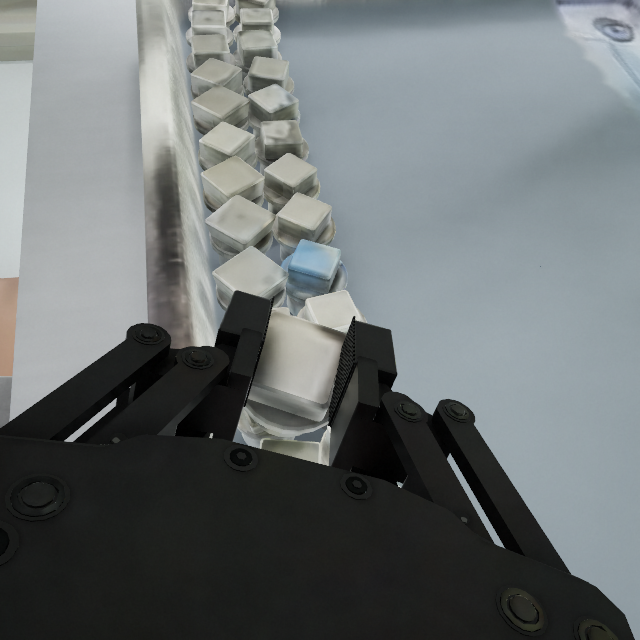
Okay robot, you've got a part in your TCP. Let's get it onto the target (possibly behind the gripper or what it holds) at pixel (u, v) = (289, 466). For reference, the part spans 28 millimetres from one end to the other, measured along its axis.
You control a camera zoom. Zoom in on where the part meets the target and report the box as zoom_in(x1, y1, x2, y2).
zoom_in(130, 280, 400, 550)
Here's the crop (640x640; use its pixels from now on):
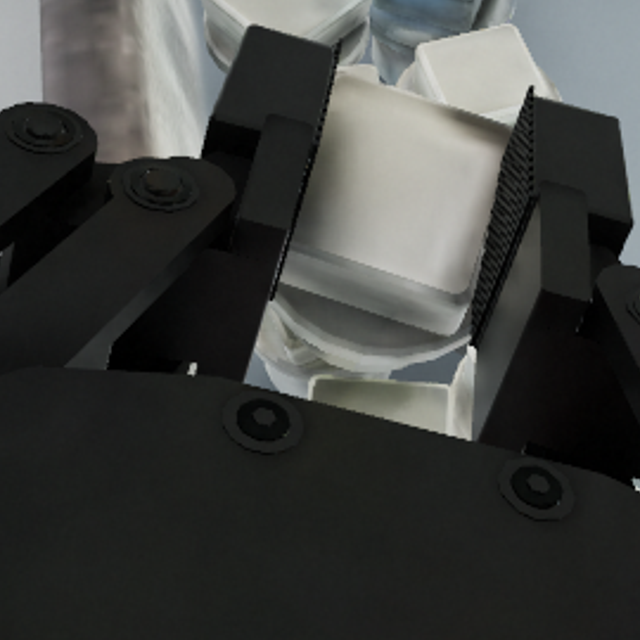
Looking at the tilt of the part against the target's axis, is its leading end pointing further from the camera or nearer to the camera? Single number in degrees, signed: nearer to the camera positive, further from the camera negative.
-9
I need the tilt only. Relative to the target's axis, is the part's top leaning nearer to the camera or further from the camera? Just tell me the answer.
Nearer
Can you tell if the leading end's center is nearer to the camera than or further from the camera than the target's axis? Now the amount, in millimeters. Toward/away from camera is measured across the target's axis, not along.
4.6 mm further
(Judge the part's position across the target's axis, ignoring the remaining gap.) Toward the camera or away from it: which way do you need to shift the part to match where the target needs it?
Toward
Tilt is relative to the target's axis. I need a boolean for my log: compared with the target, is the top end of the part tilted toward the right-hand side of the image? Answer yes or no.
yes
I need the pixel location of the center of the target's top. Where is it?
[377, 443]
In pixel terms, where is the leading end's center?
[368, 288]
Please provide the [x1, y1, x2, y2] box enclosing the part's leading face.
[278, 206, 456, 375]
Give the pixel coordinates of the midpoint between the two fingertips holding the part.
[414, 117]
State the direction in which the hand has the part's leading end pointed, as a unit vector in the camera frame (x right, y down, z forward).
[-0.15, 0.47, 0.87]
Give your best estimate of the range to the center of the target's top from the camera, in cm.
18.5 cm
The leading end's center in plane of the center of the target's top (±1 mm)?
No
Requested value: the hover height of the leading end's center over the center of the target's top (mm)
29.3
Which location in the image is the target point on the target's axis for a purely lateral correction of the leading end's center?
[389, 328]
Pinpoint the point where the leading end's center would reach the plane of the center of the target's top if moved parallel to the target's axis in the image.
[359, 406]
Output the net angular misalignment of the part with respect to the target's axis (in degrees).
10
